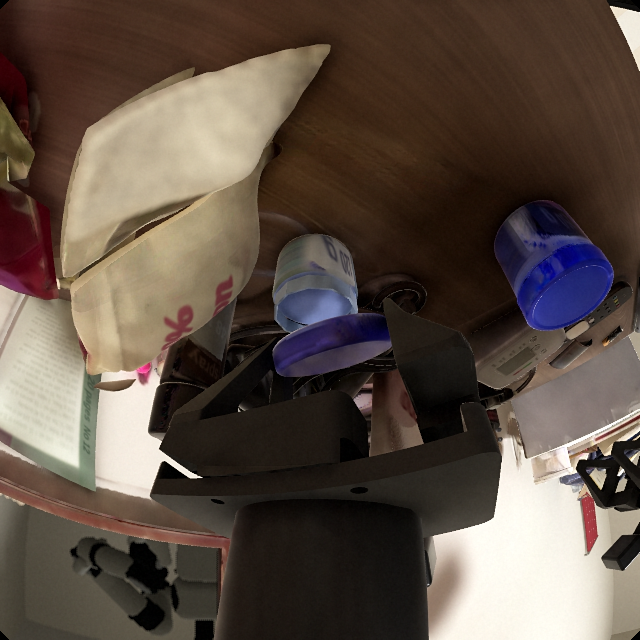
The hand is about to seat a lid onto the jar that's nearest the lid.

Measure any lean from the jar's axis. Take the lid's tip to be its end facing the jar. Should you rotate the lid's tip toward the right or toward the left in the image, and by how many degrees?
Toward the right, 12.5°
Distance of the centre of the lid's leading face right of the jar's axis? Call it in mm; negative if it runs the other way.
9
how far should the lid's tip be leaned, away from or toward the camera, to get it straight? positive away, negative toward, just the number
+17.7°
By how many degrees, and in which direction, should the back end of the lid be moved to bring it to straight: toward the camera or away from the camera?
17.7°, toward the camera
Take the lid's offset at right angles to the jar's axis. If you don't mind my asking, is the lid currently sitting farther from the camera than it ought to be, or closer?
closer
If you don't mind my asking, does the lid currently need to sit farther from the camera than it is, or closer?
farther
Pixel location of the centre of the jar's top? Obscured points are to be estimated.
(315, 315)
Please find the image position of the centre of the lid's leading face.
(331, 335)
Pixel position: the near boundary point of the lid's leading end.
(337, 314)
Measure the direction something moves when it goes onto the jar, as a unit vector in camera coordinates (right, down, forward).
[-0.01, -0.80, 0.60]
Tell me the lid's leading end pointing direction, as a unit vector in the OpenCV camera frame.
[-0.23, -0.92, 0.32]
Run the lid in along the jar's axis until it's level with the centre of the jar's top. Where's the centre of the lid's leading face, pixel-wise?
(329, 283)
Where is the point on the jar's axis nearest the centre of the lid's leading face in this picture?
(315, 363)
